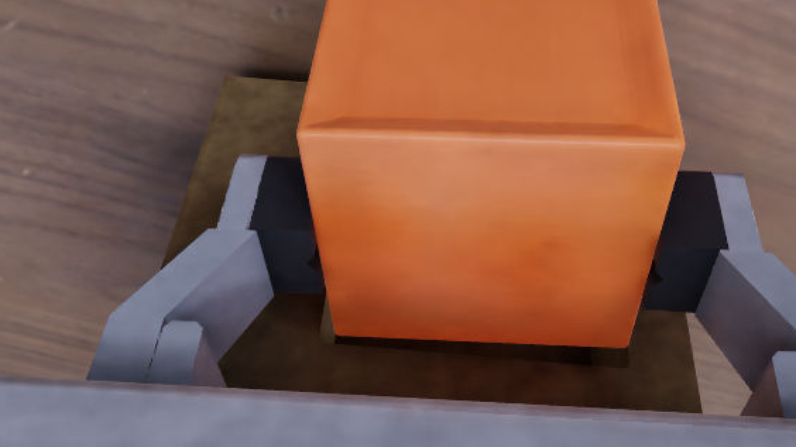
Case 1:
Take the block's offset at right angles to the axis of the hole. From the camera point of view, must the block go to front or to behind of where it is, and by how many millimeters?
To behind, 3.0 mm

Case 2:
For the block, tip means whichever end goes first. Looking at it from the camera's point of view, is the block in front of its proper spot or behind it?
front

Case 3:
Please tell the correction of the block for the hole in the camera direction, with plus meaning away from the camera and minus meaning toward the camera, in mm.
+3.0 mm

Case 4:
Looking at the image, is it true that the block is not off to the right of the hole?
No

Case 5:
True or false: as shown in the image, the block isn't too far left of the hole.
True

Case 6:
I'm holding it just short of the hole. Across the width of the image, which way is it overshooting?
To the right.

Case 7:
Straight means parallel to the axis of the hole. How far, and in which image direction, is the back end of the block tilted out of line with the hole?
5° to the left
